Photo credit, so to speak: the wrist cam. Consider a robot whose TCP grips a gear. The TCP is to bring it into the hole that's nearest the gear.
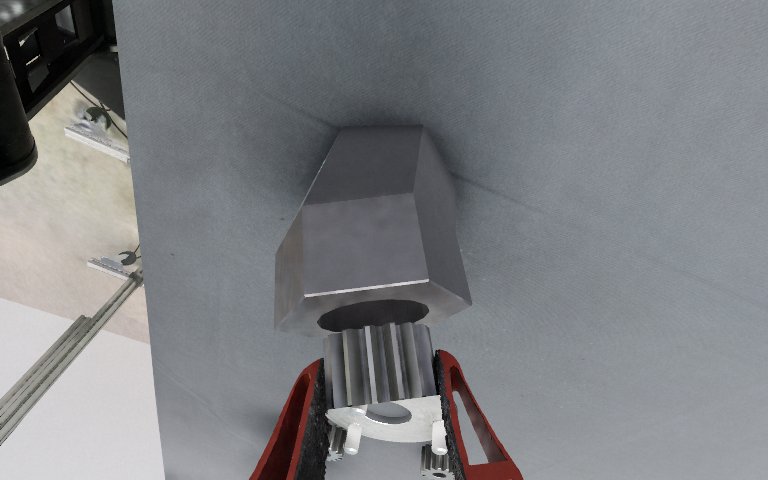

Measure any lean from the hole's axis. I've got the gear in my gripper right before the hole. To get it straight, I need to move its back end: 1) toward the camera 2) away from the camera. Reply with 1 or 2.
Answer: 1

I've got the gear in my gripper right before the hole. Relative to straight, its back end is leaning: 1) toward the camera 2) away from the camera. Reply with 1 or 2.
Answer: 2

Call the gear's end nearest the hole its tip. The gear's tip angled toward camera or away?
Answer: toward

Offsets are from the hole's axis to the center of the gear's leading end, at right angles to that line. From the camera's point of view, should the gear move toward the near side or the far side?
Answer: Toward the near side.
